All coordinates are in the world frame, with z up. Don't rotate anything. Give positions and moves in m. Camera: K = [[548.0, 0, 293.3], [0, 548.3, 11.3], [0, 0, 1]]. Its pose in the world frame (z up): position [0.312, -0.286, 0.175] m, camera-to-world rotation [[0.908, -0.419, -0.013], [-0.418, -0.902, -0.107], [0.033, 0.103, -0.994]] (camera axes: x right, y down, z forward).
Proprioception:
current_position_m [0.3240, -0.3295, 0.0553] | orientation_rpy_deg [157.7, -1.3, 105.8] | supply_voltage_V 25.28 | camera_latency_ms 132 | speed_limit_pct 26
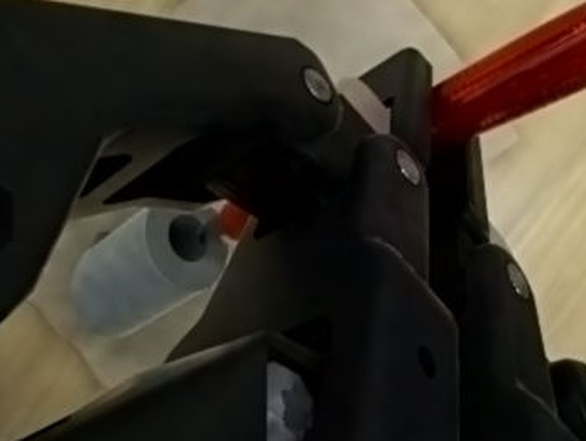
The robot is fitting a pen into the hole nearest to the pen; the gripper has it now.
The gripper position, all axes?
[0.3240, -0.3295, 0.0553]
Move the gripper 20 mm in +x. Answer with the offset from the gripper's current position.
[0.0200, 0.0000, 0.0000]
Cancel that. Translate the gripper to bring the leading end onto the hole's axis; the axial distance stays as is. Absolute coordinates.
[0.3237, -0.3276, 0.0546]
